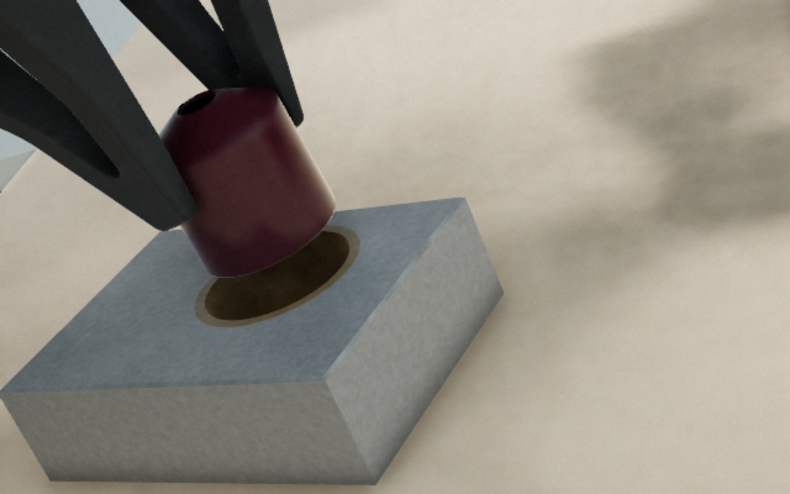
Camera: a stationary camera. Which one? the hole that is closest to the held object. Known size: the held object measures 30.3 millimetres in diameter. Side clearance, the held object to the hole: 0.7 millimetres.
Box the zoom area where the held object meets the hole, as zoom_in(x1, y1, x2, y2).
zoom_in(130, 20, 500, 390)
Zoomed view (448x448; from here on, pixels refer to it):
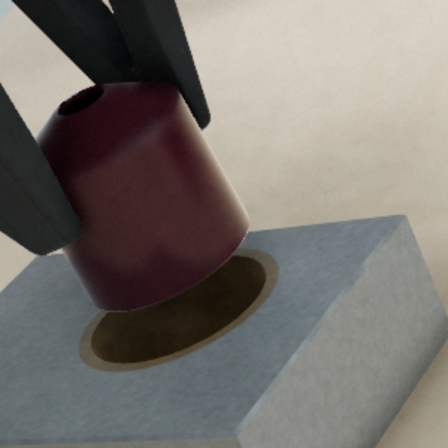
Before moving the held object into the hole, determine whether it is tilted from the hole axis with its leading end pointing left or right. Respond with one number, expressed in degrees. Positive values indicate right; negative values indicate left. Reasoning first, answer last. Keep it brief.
Leading end at (169, 257)
30 mm back along its center line: (86, 110)
If it were straight, that would be at (96, 103)
The difference has a component of 11.9 px left
At about 6.17 px/mm, that's 11.9 / 6.17 = 1.9 mm
Its top leans asin(1.9 / 30) = 4° that way, so its leading end points right
Final answer: 4
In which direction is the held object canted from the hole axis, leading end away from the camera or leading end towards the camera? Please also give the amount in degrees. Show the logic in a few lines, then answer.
If it were straight, the held object would be seen about 68° from end-on
It's seen about 66° from end-on
Its top leans 68 - 66 = 2° towards the camera, so its leading end points away from the camera
Final answer: 2 degrees away
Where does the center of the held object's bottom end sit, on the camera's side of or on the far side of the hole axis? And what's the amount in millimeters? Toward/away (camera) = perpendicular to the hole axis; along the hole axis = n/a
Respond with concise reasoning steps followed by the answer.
Leading end at (169, 257), hole at (178, 307)
Gap along the axis ≈ 6.1 mm
Pushed straight in, it lands at (183, 287)
Its miss has a component of 16.3 px away from the camera
Scale that way ≈ 2.36 px/mm
Offset = 16.3 / 2.36 = 6.9 mm
Final answer: 6.9 mm to the far side
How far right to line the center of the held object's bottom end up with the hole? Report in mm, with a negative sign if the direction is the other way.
-2.4
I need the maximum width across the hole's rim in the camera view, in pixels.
191
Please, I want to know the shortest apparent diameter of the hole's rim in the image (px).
77
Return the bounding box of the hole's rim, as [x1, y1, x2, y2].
[91, 255, 266, 363]
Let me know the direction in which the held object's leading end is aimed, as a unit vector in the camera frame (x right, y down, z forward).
[0.41, 0.79, 0.45]
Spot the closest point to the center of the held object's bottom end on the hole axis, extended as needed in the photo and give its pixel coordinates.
(163, 277)
